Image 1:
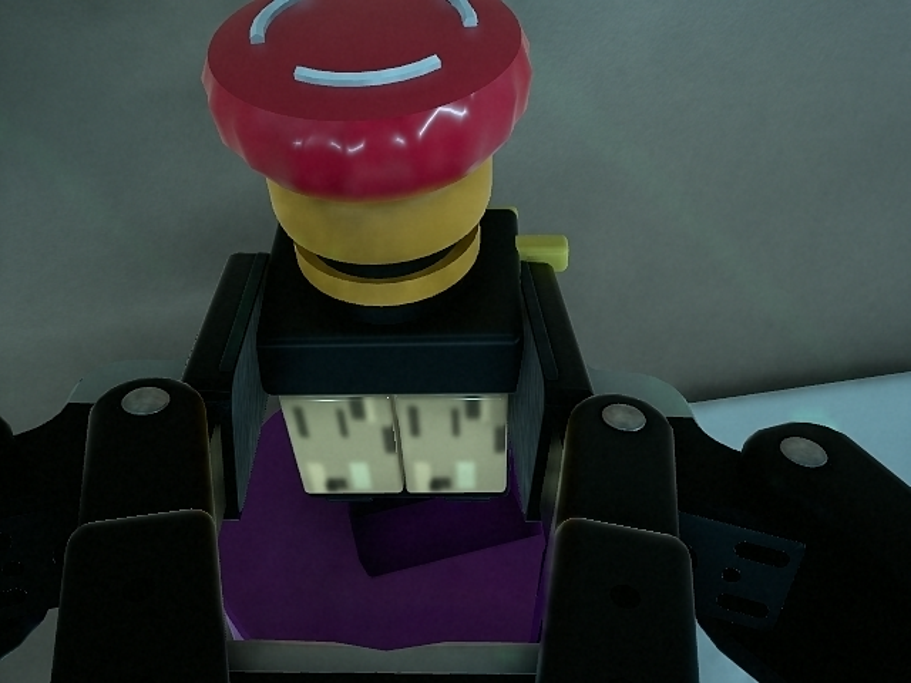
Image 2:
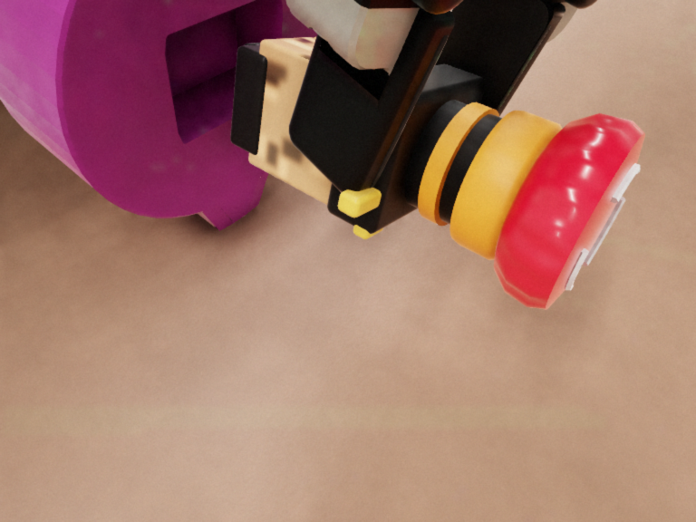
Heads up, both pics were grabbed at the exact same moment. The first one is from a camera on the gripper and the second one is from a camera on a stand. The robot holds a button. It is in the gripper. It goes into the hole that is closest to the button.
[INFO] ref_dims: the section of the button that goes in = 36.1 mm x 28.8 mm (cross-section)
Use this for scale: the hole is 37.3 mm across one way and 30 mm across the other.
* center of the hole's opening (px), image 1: [442, 494]
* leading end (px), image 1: [411, 451]
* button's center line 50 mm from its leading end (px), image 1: [388, 245]
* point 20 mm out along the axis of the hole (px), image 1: [436, 421]
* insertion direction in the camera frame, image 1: [0.04, 0.78, 0.63]
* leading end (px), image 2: [280, 86]
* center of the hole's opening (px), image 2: [231, 69]
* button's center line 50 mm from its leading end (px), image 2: [449, 161]
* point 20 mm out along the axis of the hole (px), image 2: [287, 104]
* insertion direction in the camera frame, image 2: [-0.76, -0.55, 0.33]
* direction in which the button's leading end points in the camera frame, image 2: [-0.79, -0.46, 0.41]
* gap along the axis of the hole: 13 mm
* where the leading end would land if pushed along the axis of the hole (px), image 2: [245, 65]
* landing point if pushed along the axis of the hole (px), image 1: [416, 497]
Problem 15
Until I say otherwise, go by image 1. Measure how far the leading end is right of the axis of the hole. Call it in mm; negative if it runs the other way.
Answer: -5
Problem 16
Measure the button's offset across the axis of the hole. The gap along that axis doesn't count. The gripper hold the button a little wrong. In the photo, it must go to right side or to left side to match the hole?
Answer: Right side
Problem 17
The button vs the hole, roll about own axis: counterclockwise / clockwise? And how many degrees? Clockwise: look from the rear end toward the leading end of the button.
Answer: clockwise, 17 degrees
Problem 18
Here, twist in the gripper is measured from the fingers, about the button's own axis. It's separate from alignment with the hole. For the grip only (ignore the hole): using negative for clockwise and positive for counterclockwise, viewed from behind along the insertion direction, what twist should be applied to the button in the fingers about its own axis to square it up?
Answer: 3°
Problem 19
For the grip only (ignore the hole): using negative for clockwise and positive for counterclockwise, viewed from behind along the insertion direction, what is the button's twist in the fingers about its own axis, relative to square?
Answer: -3°
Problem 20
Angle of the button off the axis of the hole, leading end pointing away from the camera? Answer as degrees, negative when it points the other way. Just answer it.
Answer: 7
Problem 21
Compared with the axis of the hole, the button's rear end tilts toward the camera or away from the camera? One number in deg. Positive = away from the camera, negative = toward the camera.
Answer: -7
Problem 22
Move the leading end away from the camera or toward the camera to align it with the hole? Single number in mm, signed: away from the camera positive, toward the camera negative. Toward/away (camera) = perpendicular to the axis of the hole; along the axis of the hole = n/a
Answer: 0
